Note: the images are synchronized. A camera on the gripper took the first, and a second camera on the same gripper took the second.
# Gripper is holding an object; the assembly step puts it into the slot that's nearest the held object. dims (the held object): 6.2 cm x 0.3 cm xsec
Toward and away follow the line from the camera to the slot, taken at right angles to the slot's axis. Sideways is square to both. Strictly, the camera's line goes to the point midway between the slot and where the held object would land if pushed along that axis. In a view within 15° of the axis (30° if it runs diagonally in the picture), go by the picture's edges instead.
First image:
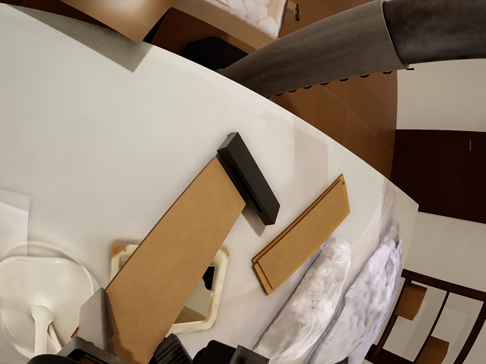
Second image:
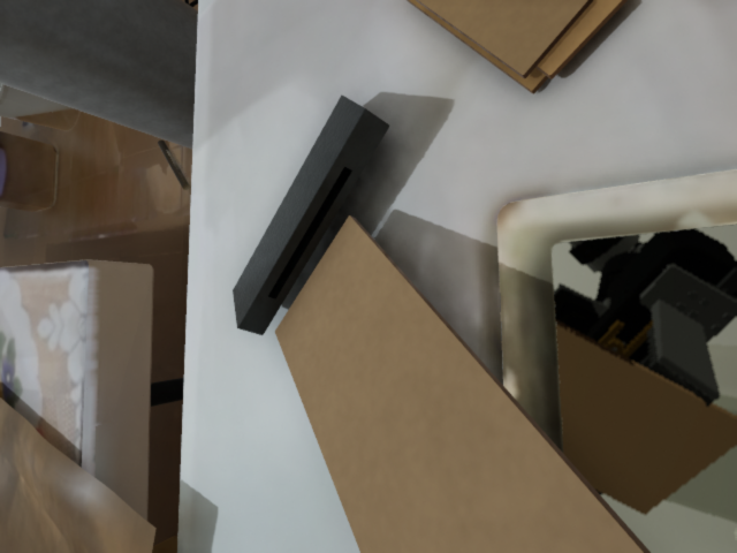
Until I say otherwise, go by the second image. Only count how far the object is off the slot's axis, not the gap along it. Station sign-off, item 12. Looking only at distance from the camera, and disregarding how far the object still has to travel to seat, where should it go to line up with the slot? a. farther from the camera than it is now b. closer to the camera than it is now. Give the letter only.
b

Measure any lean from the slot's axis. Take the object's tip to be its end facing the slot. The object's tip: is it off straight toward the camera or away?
Toward, by 5°.

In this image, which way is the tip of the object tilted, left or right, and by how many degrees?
Left, 4 degrees

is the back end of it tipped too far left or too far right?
right
